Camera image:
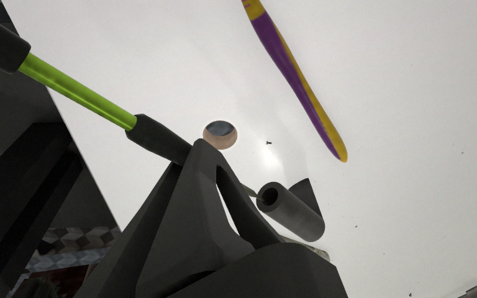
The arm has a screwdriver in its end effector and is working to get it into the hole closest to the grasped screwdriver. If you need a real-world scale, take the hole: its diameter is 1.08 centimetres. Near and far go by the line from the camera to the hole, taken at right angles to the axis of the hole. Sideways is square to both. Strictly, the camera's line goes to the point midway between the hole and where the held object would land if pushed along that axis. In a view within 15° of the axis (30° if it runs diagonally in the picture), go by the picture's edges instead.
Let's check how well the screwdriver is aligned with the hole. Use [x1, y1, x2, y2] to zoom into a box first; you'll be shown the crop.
[220, 140, 320, 240]
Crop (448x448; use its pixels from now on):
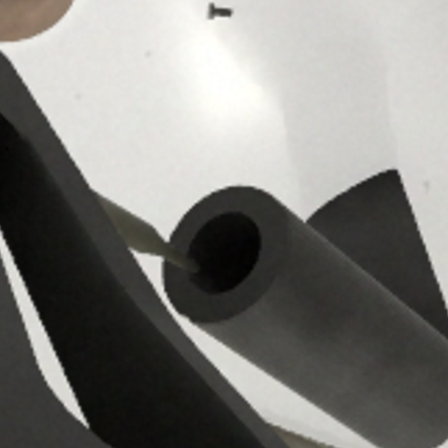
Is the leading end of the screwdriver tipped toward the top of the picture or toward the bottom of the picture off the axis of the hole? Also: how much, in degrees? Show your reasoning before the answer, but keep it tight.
Leading end at (198, 270)
10 mm back along its center line: (152, 243)
If it were straight, that would be at (151, 236)
The difference has a component of 5.0 px toward the bottom of the picture
At about 8.67 px/mm, that's 5.0 / 8.67 = 0.6 mm
Its tail end leans asin(0.6 / 10) = 3° that way, so its leading end points toward the top of the picture
Answer: 3° up
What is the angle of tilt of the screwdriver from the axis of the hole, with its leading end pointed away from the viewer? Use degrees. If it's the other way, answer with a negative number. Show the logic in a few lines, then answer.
If it were straight, the screwdriver would be seen about 42° from end-on
It's seen about 37° from end-on
Its tail end leans 42 - 37 = 5° toward the viewer, so its leading end points away from the viewer
Answer: 5
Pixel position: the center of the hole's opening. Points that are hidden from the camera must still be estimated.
(222, 252)
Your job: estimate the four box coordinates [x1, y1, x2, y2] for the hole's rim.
[186, 212, 260, 294]
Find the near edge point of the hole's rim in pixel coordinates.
(251, 272)
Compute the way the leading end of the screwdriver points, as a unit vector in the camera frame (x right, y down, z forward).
[0.59, 0.42, 0.69]
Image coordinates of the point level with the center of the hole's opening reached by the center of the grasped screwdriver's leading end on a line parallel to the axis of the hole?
(207, 276)
